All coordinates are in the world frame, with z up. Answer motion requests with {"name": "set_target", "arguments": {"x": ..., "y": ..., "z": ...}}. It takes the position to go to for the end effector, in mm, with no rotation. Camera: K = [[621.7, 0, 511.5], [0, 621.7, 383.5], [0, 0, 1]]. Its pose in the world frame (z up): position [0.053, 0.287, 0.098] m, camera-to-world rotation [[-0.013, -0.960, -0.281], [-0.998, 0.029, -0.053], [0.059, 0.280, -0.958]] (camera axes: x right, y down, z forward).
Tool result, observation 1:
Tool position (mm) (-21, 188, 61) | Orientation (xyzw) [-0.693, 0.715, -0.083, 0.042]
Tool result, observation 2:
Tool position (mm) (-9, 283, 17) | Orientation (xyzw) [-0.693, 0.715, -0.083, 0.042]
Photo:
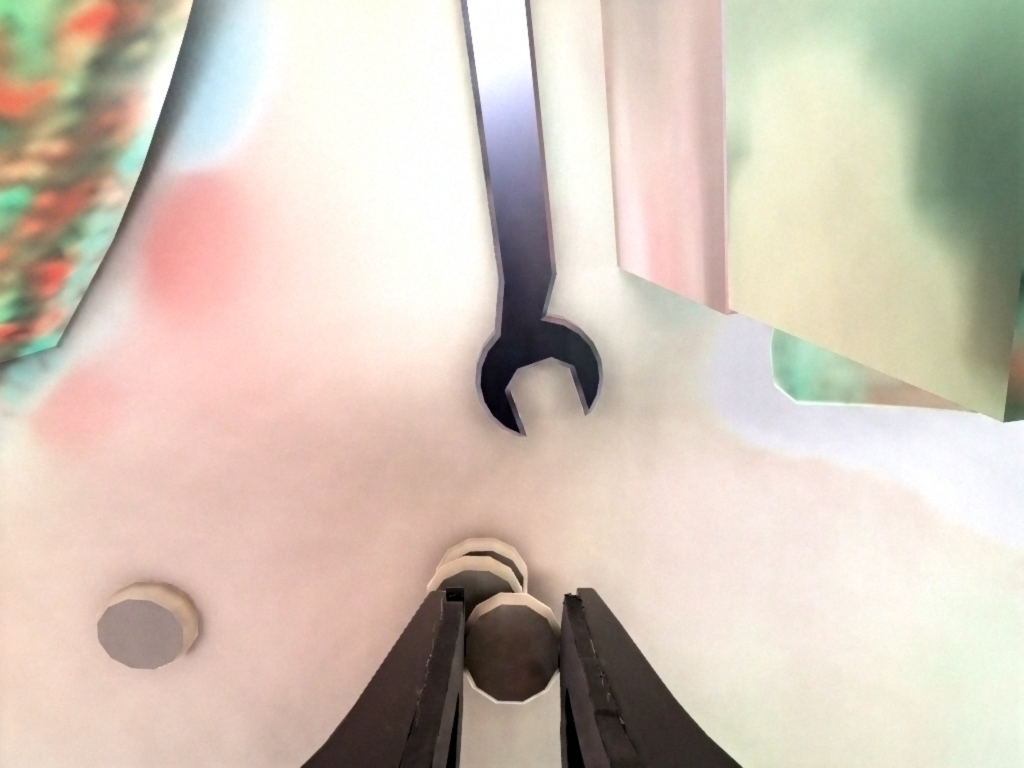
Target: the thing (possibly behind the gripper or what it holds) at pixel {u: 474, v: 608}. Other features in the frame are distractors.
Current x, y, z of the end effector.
(-9, 283, 17)

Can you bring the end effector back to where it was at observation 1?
{"name": "set_target", "arguments": {"x": -21, "y": 188, "z": 61}}

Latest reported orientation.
[-0.693, 0.715, -0.083, 0.042]
